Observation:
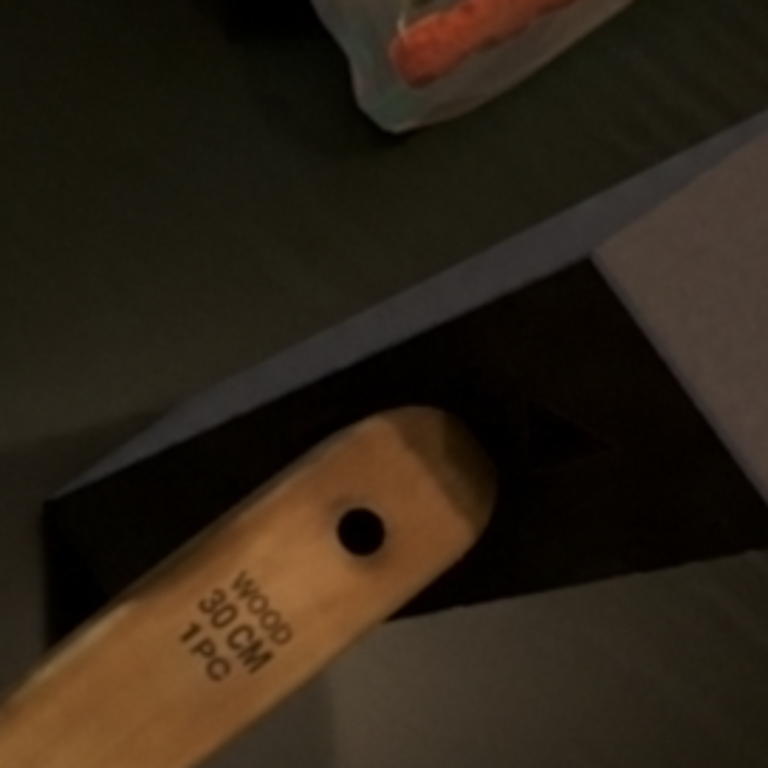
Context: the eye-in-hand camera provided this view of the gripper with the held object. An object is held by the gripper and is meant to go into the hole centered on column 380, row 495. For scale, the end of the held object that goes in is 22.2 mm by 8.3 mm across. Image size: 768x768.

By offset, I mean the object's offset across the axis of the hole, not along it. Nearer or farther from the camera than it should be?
nearer

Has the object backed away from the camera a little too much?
No

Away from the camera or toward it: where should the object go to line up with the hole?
Away from it

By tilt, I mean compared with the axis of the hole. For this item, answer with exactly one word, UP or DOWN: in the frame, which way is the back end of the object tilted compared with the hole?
DOWN

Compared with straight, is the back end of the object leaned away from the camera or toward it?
Toward the camera

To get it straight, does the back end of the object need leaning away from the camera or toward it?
Away from the camera

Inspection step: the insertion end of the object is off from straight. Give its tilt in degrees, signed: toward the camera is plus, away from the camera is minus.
-4°
